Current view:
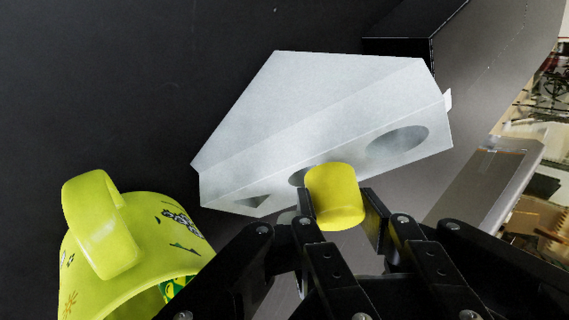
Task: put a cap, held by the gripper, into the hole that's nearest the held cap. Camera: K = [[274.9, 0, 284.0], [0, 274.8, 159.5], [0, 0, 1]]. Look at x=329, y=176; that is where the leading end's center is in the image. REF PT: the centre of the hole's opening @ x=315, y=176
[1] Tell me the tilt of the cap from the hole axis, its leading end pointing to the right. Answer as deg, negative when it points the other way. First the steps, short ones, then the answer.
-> Leading end at x=329, y=176
20 mm back along its center line: x=335, y=205
If it were straight, that would be at x=337, y=207
The difference has a component of 2.1 px to the left
At about 1.74 px/mm, that's 2.1 / 1.74 = 1.2 mm
Its back end leans asin(1.2 / 20) = 3° that way, so its leading end points to the right
So: 3

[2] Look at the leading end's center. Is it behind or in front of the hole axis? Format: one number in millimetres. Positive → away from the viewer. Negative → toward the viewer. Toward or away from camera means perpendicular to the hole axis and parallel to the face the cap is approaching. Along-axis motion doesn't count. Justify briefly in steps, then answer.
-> Leading end at x=329, y=176, hole at x=315, y=176
Gap along the axis ≈ 4.0 mm
Pushed straight in, it lands at x=327, y=170
Its miss has a component of 2.2 px toward the viewer
Scale that way ≈ 0.59 px/mm
Offset = 2.2 / 0.59 = 3.7 mm
So: -3.7

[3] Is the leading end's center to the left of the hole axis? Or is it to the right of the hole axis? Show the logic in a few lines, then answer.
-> Leading end at x=329, y=176, hole at x=315, y=176
Gap along the axis ≈ 4.0 mm
Pushed straight in, it lands at x=327, y=170
Its miss has a component of 13.5 px to the right
Scale that way ≈ 1.6 px/mm
Offset = 13.5 / 1.6 = 8.4 mm
So: right

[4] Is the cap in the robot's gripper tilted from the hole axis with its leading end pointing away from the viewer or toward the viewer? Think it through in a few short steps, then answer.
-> If it were straight, the cap would be seen about 69° from end-on
It's seen about 58° from end-on
Its back end leans 69 - 58 = 11° toward the viewer, so its leading end points away from the viewer
So: away
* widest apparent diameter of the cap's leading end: 51 px
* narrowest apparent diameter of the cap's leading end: 27 px
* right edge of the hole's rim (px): x=342, y=169
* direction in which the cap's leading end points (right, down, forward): [-0.07, -0.80, 0.60]
